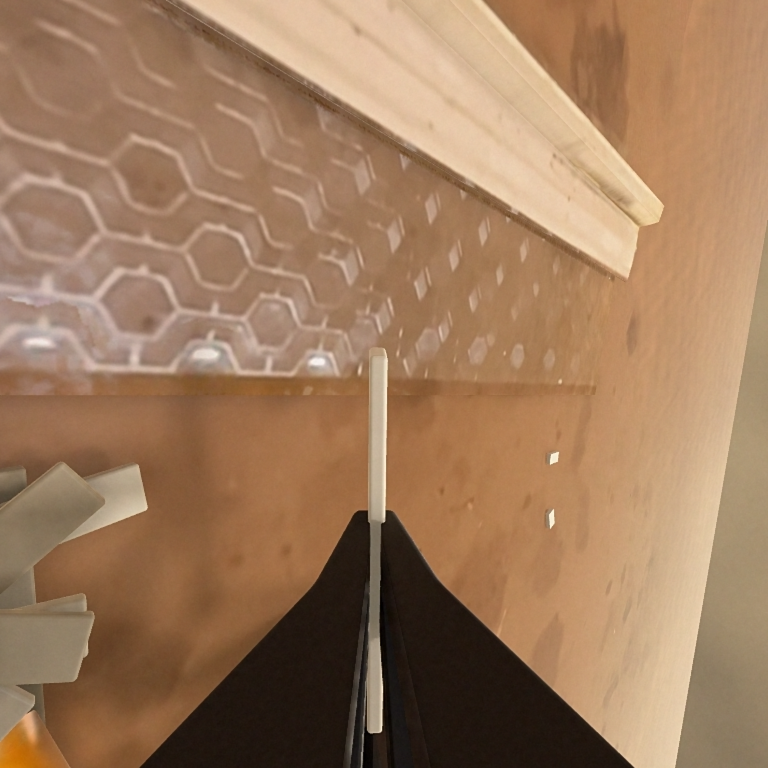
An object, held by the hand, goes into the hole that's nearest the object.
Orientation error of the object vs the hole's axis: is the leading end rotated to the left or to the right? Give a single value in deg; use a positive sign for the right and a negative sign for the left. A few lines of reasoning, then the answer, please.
Leading end at (374, 712)
50 mm back along its center line: (376, 518)
If it were straight, that would be at (378, 513)
The difference has a component of 2.0 px to the left
At about 4.63 px/mm, that's 2.0 / 4.63 = 0.4 mm
Its rear end leans asin(0.4 / 50) = 0° that way
Answer: 0
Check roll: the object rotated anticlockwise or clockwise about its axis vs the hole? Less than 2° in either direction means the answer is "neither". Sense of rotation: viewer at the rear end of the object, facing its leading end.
Clockwise
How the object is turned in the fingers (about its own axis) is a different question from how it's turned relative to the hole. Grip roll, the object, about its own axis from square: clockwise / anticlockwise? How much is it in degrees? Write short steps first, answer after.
Across its leading end, its midline runs from (366, 712) to (381, 712)
Square in the fingers, that would run from (366, 712) to (381, 712)
So it's rolled about 0°
Answer: 0°
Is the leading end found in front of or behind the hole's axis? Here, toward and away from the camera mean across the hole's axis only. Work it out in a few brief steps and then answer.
Leading end at (374, 712), hole at (366, 751)
Gap along the axis ≈ 13.7 mm
Pushed straight in, it lands at (373, 762)
Its miss has a component of 10.8 px toward the viewer
Scale that way ≈ 3.75 px/mm
Offset = 10.8 / 3.75 = 2.9 mm
Answer: In front
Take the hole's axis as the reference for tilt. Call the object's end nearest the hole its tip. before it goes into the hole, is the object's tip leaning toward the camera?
no
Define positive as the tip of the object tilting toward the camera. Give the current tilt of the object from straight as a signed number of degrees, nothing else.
-3
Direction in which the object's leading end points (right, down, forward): [-0.01, 0.98, 0.22]
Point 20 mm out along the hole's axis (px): (368, 679)
